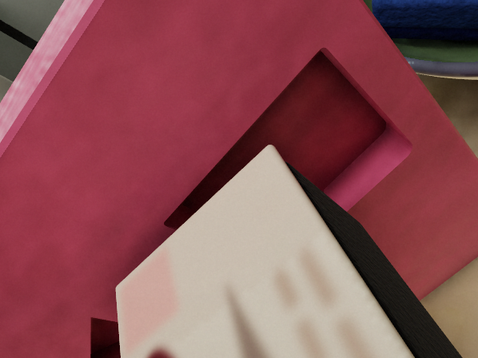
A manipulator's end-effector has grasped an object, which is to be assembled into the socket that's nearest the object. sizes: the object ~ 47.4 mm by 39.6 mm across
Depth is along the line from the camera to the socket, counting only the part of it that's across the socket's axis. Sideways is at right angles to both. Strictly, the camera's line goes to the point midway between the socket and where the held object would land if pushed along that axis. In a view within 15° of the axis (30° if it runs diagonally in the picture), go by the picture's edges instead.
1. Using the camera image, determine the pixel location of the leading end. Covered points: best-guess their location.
[244, 249]
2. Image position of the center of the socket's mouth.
[297, 183]
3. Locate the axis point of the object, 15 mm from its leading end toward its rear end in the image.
[267, 303]
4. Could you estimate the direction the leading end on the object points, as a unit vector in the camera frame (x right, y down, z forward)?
[-0.31, -0.61, 0.73]
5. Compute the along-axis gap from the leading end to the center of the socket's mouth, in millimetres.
7.4
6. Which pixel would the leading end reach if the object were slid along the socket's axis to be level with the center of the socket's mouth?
[235, 227]
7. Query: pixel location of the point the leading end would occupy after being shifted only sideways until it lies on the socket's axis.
[311, 203]
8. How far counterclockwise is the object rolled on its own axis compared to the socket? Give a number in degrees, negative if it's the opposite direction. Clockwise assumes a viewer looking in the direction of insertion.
-4
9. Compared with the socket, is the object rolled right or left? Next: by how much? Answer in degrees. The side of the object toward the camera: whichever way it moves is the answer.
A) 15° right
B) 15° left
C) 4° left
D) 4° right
D
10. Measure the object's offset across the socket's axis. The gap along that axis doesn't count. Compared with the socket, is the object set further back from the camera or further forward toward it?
Further back
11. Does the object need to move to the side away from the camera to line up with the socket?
No
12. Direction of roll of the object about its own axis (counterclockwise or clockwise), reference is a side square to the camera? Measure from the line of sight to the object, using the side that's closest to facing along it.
counterclockwise
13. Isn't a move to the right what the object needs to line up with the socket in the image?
Yes
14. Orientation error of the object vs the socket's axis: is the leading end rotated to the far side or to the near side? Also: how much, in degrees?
1° to the near side
